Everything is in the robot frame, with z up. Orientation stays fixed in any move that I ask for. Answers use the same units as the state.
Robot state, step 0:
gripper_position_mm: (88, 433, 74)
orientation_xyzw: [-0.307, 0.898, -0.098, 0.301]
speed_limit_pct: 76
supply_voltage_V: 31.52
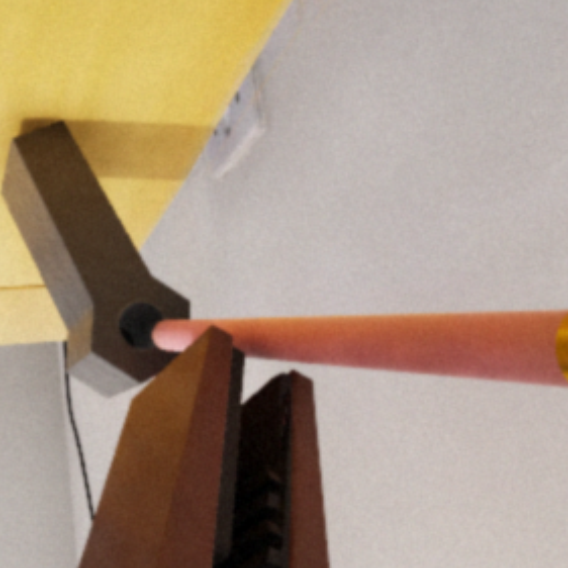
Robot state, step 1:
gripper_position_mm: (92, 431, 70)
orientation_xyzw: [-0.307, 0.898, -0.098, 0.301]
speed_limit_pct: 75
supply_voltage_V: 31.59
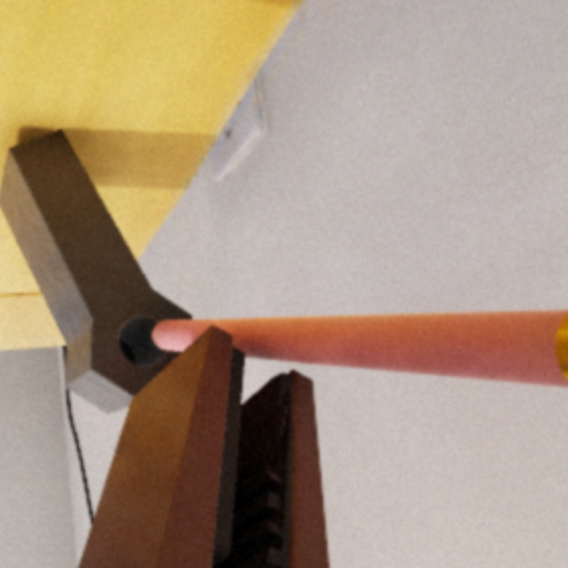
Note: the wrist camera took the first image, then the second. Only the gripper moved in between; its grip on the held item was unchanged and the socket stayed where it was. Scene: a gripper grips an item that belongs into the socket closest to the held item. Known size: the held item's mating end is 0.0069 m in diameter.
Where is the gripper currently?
(92, 431, 70)
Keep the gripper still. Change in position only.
(0, 0, 0)
